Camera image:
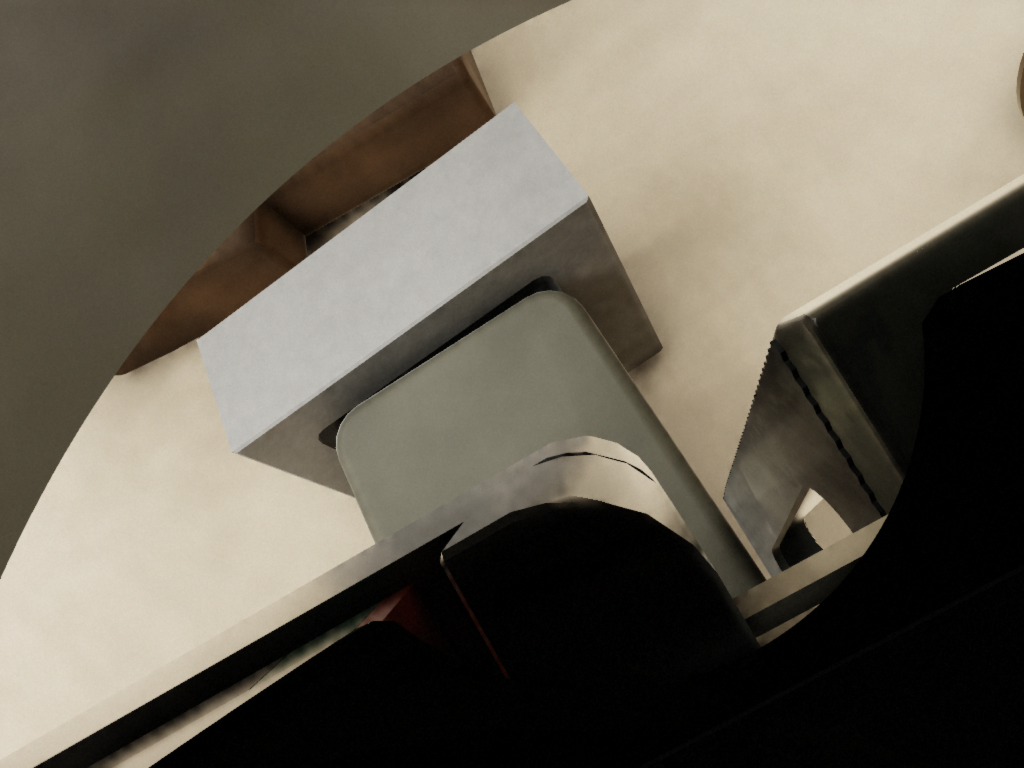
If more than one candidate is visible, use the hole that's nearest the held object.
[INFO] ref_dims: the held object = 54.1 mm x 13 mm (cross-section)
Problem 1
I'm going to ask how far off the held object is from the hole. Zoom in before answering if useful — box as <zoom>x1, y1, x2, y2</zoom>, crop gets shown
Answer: <zoom>60, 50, 630, 620</zoom>
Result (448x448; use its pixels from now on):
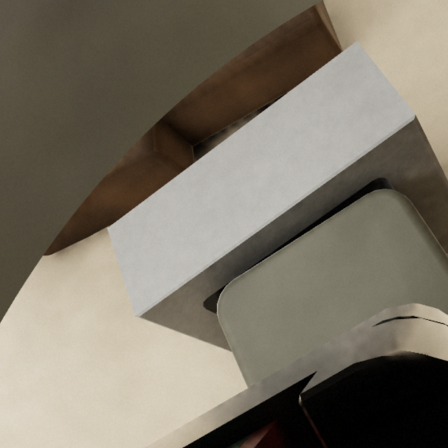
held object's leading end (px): (305, 243)
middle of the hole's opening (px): (303, 252)
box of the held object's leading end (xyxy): [220, 185, 388, 296]
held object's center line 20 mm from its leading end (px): (342, 309)
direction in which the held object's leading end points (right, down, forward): [-0.46, -0.79, 0.41]

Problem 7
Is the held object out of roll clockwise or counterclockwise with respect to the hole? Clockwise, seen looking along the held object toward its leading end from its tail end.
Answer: clockwise

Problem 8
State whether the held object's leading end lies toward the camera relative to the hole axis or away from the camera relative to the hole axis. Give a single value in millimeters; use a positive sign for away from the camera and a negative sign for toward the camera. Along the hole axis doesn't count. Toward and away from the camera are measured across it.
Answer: -7.1

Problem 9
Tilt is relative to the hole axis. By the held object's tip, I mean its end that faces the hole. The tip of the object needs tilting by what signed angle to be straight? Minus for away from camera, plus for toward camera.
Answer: -5.4°

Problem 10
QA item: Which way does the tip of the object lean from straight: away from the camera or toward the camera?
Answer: The tip leans 5.4° toward the camera.
